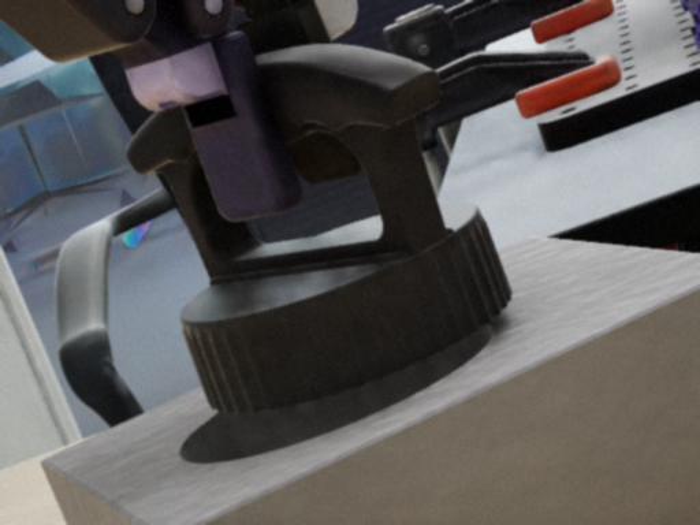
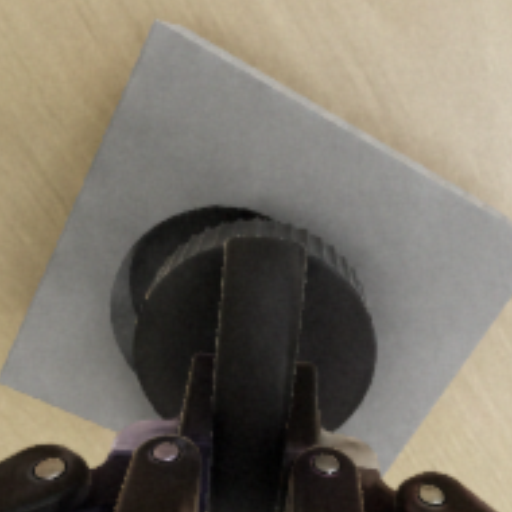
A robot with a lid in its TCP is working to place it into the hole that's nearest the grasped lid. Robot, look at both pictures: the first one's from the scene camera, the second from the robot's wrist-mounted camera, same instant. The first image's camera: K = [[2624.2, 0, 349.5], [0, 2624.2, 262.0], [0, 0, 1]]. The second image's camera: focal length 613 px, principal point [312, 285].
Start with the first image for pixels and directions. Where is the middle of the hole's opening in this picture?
[334, 390]
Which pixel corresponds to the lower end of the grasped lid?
[360, 348]
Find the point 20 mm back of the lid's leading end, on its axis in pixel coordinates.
[328, 261]
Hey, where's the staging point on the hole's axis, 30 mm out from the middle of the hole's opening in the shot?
[282, 260]
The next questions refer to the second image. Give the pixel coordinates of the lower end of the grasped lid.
[258, 325]
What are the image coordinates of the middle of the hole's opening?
[225, 317]
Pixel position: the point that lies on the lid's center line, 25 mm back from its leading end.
[255, 366]
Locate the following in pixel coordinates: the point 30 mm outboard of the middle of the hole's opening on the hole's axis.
[214, 361]
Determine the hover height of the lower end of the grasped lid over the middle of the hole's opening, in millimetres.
5.0
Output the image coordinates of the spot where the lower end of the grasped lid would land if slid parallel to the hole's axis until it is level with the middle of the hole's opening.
[259, 318]
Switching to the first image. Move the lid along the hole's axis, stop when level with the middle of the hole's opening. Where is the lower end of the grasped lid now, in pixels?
[368, 369]
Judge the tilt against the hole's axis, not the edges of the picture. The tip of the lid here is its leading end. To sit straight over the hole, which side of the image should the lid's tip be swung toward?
Right
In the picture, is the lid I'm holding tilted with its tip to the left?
Yes
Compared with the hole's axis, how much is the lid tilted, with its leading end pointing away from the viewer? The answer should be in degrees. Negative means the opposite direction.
+1
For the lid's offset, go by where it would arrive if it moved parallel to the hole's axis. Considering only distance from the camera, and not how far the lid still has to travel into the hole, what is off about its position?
It is too far from the camera
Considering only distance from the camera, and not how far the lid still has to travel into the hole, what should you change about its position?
Move it closer to the camera
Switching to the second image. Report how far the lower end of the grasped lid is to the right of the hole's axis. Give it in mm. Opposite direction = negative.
+10.7
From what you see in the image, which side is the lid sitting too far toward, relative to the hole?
The right
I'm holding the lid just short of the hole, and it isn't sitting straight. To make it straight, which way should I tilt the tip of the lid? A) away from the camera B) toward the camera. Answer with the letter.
A
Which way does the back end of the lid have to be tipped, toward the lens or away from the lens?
Toward the lens
